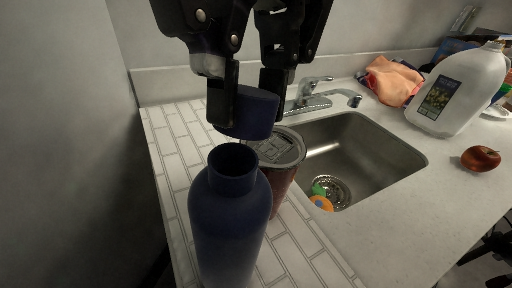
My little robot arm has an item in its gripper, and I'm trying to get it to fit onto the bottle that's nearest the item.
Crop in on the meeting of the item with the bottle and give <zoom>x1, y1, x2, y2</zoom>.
<zoom>170, 70, 310, 210</zoom>
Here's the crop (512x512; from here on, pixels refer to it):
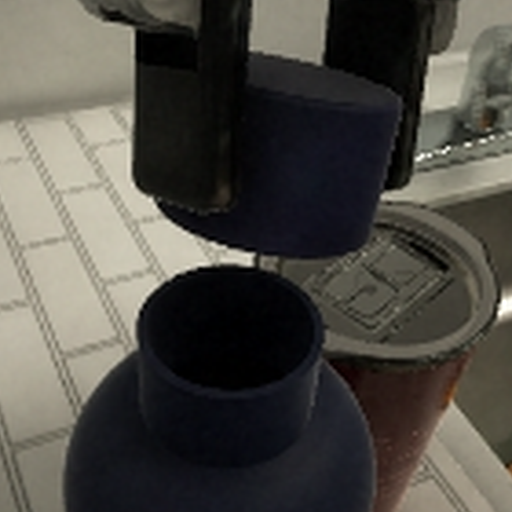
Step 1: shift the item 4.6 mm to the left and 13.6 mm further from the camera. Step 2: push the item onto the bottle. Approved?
No. That move goes the wrong way. Tilt the item's back end 5.9° to the left and 17.2° nearer to the camera, pivoting on its bottom. Shift the item 4.6 mm to the left and 13.6 mm nearer to the camera. Then guide it straight on.
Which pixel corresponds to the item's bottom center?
(263, 215)
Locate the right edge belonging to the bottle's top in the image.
(325, 331)
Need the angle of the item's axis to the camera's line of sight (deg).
70.6°
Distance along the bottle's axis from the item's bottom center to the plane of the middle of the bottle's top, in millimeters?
17.1 mm
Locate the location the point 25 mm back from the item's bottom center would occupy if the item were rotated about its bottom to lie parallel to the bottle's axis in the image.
(273, 99)
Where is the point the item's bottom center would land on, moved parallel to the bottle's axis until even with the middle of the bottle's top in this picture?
(258, 280)
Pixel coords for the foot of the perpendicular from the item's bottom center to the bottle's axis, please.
(235, 258)
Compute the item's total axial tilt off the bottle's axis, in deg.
18.2°
